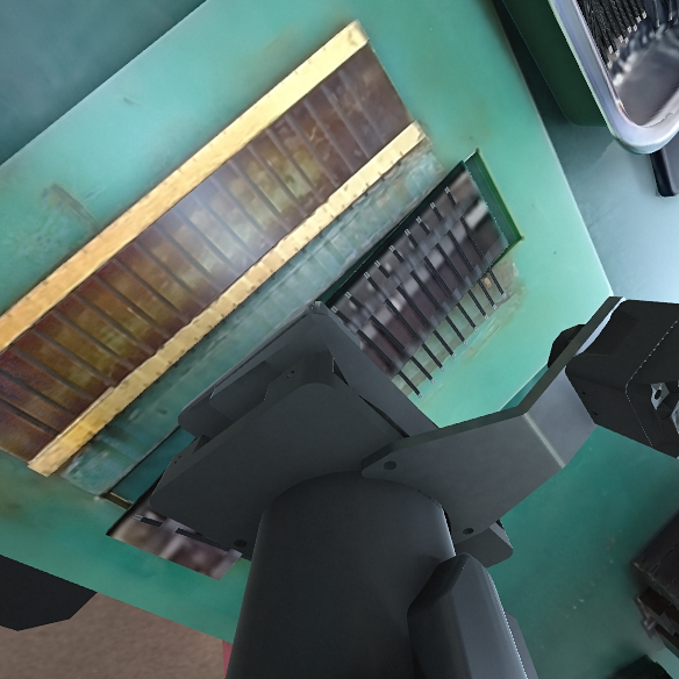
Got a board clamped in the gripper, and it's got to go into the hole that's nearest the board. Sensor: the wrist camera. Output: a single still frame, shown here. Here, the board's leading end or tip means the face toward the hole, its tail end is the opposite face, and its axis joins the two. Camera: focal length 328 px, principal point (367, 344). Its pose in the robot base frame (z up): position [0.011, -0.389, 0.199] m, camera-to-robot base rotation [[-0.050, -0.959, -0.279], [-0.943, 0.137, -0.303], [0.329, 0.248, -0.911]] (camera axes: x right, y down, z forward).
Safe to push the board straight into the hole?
No. Tilt the board's tail end 6 degrees left and 2 degrees down in the image, pivoting on its leading end. Then guide it straight in.

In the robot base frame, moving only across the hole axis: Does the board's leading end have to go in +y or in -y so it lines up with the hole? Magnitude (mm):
0.8 mm -y

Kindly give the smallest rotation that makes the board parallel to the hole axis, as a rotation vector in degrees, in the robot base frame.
[-6, -2, 0]

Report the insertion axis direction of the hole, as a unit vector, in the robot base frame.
[0.00, 0.00, -1.00]

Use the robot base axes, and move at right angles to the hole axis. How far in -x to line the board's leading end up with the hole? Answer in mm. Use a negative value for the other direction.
0.2

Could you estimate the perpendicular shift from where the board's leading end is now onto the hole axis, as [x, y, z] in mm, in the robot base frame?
[-0.2, -0.8, 0.0]

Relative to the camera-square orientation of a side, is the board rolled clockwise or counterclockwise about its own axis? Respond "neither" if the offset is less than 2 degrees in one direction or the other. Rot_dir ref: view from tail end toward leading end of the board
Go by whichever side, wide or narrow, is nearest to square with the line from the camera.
Clockwise

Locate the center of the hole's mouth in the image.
(337, 352)

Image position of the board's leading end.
(343, 361)

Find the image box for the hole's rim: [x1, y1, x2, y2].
[101, 149, 522, 549]

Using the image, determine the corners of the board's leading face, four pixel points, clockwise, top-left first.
(459, 160), (505, 245), (218, 576), (106, 530)

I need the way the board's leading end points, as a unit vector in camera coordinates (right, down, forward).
[-0.43, -0.20, 0.88]

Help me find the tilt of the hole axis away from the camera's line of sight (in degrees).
21

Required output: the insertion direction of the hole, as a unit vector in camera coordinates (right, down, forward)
[-0.33, -0.25, 0.91]

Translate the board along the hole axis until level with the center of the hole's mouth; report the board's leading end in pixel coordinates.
(336, 352)

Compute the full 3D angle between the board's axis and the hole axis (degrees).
7
